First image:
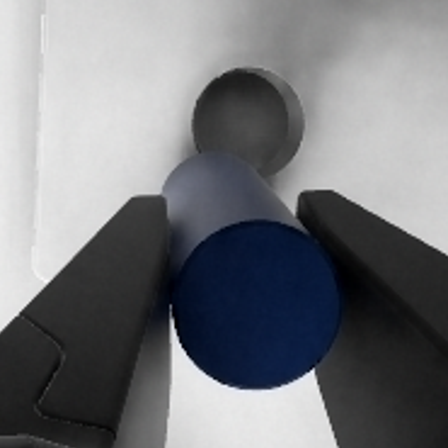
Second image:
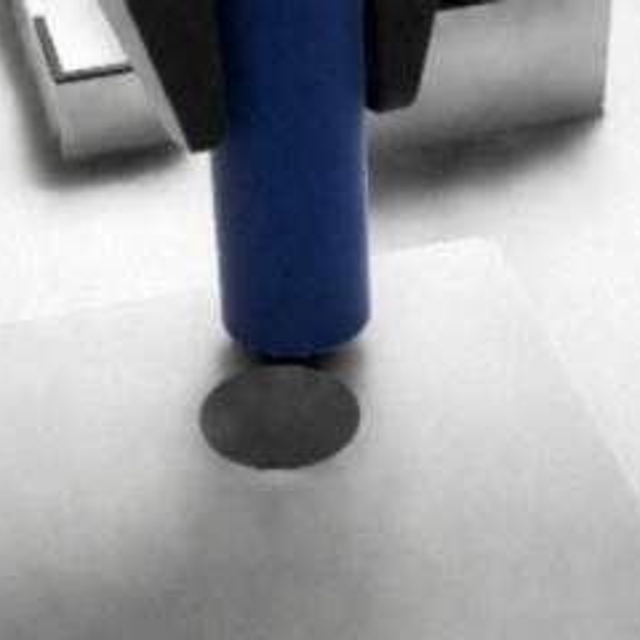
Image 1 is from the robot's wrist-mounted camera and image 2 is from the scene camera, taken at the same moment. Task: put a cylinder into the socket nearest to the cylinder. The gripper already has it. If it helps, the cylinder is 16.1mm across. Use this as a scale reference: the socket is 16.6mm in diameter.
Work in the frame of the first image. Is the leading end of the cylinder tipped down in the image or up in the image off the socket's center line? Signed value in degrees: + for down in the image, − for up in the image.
-5
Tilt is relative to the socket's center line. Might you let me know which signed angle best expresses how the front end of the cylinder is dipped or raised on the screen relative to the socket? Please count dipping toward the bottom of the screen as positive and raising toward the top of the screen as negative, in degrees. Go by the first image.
-5°
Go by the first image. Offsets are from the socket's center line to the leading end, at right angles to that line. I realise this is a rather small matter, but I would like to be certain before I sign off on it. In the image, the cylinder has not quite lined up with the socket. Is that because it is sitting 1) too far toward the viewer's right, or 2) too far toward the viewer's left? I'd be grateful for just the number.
2
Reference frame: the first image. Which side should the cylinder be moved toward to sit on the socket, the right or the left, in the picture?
right
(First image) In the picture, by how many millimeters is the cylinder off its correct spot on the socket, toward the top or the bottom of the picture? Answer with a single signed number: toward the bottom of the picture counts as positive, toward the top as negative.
+12.0 mm
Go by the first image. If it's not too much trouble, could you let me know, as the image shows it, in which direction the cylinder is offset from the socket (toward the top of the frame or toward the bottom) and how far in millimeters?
Toward the bottom of the frame, 12.0 mm
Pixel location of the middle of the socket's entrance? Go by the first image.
[248, 123]
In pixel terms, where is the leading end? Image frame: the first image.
[213, 206]
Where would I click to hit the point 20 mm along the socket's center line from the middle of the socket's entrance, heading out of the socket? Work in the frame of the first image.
[268, 126]
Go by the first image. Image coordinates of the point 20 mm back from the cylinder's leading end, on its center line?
[227, 236]
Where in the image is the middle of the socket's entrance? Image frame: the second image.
[279, 415]
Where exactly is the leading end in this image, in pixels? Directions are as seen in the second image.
[296, 316]
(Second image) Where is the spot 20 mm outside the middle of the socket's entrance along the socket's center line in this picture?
[273, 261]
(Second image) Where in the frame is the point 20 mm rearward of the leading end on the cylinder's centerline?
[287, 153]
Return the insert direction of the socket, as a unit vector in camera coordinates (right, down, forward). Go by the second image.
[0.06, 0.73, 0.69]
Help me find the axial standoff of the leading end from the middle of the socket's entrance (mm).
2.9
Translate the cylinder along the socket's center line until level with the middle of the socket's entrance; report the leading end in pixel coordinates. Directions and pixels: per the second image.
[296, 337]
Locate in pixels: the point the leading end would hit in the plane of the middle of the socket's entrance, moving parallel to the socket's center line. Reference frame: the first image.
[211, 203]
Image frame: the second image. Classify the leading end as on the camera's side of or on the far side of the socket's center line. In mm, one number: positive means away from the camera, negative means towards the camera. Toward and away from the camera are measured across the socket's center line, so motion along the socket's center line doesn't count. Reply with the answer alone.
13.1
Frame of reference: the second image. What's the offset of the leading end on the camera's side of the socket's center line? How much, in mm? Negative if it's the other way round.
-13.1
